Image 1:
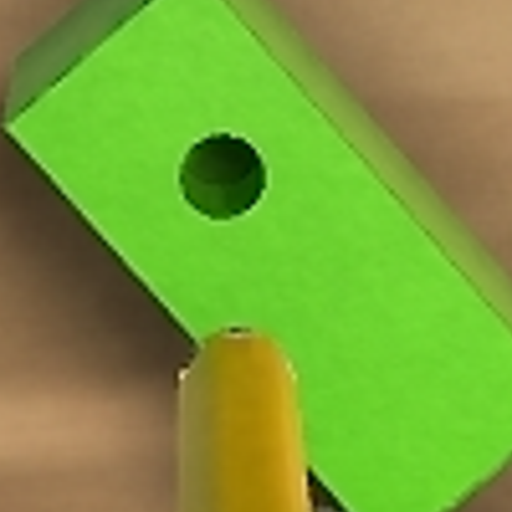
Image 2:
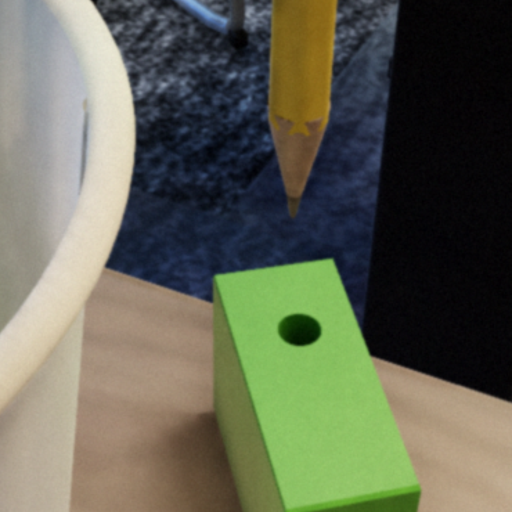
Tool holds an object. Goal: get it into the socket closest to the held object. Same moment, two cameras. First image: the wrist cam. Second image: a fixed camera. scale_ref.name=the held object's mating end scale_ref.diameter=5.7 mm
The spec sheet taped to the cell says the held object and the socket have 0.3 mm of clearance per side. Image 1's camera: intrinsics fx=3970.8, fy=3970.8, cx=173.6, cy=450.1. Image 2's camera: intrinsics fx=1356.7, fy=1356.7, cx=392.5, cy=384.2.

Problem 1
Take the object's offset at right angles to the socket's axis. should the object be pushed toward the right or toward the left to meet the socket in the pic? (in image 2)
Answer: toward the right
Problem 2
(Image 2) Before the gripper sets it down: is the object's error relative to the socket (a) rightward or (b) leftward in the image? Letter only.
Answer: b
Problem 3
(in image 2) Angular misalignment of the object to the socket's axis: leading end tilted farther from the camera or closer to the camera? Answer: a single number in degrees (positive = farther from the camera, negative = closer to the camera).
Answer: -1
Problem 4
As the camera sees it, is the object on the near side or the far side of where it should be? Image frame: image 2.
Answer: the near side
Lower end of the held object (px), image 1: [234, 330]
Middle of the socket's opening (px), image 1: [222, 176]
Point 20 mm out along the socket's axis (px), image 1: [227, 233]
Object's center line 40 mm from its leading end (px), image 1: [242, 480]
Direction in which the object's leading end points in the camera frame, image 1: [0.00, -0.24, 0.97]
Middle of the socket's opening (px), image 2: [299, 329]
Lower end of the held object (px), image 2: [292, 216]
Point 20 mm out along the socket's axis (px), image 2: [306, 226]
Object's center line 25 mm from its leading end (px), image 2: [301, 48]
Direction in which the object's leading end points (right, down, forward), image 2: [-0.10, 0.66, 0.74]
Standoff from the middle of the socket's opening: 26 mm
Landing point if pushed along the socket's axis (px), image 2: [285, 355]
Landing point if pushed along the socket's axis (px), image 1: [227, 248]
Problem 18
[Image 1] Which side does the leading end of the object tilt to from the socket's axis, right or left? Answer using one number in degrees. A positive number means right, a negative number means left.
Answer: 0
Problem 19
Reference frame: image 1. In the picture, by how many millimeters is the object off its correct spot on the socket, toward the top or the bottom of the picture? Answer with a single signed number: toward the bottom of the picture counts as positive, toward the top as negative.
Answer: +5 mm
